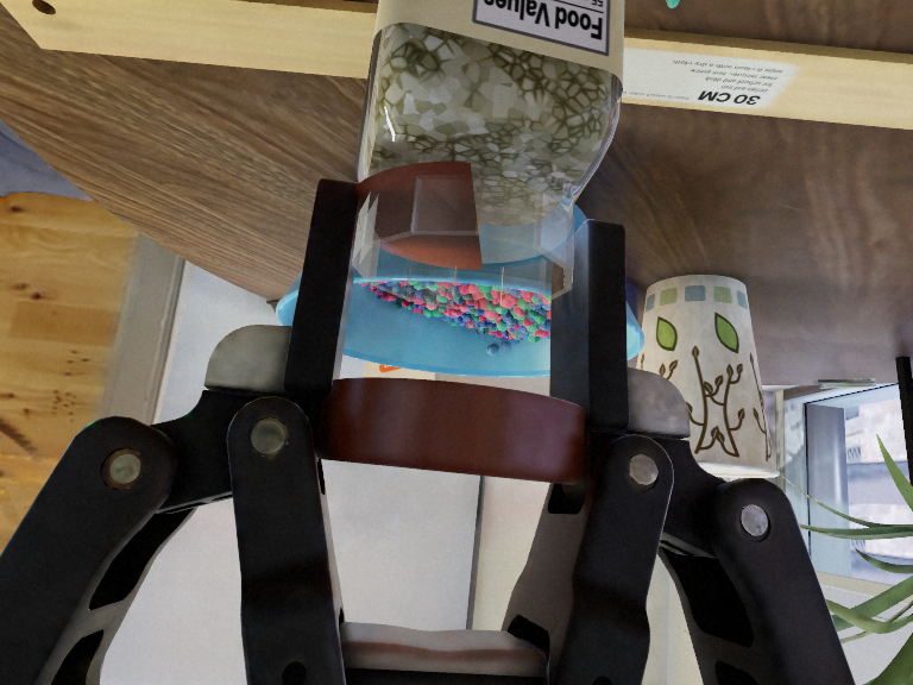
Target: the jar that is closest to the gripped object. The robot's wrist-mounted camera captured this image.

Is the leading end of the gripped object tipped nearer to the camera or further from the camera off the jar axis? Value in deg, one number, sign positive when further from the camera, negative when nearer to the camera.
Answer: -2

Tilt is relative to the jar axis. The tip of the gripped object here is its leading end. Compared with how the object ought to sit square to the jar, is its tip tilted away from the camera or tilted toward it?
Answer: Toward it
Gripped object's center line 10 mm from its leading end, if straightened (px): (448, 458)
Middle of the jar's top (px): (463, 276)
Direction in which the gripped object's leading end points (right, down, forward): [0.09, -0.97, 0.21]

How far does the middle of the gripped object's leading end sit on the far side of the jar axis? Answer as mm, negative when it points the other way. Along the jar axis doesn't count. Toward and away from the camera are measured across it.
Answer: +3.4

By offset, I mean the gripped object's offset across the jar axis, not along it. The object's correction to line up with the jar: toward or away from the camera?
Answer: Toward

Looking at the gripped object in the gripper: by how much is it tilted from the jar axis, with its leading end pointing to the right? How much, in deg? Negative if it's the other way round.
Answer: +1
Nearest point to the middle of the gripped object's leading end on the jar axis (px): (453, 396)
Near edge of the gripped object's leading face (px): (454, 381)
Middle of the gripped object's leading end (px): (453, 399)
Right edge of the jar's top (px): (573, 286)
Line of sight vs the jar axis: 70 degrees
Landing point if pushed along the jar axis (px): (463, 283)
